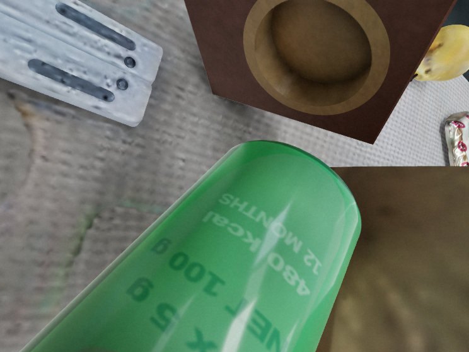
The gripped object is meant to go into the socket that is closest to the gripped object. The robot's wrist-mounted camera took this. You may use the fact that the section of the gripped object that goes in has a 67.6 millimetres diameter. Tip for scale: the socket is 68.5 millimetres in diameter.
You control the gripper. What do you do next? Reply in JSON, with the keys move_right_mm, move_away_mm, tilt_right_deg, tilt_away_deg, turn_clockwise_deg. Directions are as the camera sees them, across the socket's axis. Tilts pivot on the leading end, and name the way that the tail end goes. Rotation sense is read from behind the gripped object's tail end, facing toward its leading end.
{"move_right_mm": -24.4, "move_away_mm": 1.9, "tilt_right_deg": 7, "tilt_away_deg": 17, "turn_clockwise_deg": 0}
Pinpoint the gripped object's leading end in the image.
(282, 200)
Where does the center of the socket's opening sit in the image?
(306, 61)
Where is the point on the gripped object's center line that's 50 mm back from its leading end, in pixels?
(219, 293)
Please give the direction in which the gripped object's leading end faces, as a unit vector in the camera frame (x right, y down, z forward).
[0.57, -0.61, 0.55]
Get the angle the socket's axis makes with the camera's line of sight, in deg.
42 degrees
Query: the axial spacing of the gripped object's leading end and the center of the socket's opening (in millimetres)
83.1 mm
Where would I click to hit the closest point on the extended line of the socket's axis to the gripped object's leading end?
(236, 176)
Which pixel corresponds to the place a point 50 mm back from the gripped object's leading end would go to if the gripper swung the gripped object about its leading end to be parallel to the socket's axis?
(228, 304)
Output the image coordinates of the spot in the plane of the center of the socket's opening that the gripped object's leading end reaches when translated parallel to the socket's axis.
(347, 77)
